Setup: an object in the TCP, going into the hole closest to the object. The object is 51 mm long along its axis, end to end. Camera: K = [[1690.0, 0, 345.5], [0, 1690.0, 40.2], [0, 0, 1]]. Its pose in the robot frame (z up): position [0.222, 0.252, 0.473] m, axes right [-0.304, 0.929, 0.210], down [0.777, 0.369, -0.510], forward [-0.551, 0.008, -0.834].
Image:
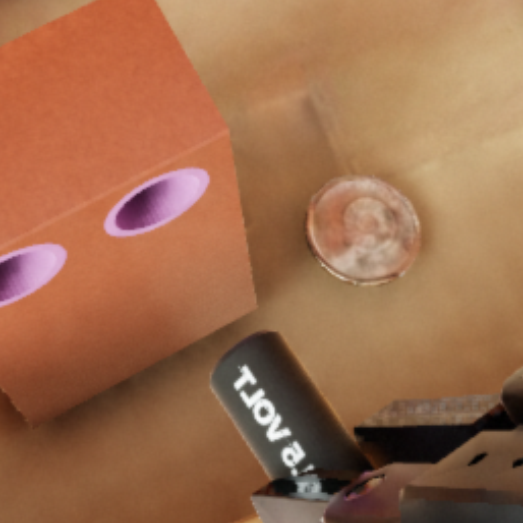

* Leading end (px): (241, 353)
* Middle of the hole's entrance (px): (157, 202)
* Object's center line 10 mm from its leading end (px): (281, 410)
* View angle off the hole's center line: 70°
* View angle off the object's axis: 75°
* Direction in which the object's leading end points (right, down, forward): [-0.58, -0.72, 0.37]
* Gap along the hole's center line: 25.8 mm
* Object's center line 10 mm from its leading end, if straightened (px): (275, 415)
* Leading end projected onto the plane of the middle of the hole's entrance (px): (159, 202)
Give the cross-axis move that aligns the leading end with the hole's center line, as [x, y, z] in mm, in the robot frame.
[0.2, -0.2, 0.0]
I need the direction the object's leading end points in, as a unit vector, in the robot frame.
[-0.59, -0.81, -0.06]
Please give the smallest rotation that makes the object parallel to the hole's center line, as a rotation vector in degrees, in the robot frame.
[-3, 2, -6]
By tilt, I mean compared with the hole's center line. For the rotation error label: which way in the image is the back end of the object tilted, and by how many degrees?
Right, 6°
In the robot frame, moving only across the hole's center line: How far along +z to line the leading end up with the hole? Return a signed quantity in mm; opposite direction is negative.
0.0
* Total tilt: 7°
